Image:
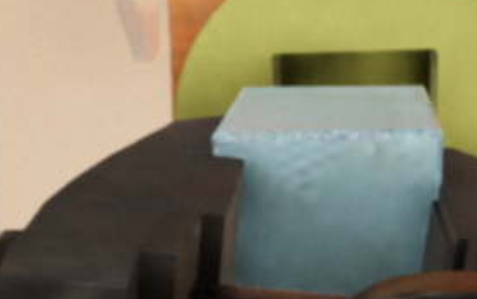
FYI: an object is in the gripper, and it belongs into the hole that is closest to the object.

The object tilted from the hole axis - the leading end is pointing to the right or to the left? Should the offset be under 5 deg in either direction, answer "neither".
neither
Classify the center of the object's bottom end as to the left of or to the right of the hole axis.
Left
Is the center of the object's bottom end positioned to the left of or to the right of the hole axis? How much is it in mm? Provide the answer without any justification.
Left, 3.8 mm
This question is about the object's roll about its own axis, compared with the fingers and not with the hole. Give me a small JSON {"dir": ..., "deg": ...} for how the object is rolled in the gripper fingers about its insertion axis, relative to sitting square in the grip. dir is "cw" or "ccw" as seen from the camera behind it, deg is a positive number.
{"dir": "ccw", "deg": 7}
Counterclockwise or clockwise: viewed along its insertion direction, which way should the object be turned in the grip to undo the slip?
It should be turned clockwise in the grip.
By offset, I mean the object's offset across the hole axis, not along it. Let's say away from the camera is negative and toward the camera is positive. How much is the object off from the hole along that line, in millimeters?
+0.8 mm
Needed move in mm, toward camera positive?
-0.8 mm
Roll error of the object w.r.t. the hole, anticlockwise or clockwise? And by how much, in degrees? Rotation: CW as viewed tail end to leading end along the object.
Clockwise, 2 deg
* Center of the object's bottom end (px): (335, 174)
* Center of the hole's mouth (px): (357, 133)
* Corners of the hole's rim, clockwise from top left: (271, 52), (437, 48), (437, 208), (280, 214)
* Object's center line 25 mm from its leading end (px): (332, 234)
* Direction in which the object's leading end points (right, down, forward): [-0.10, -0.27, 0.96]
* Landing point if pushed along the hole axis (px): (338, 128)
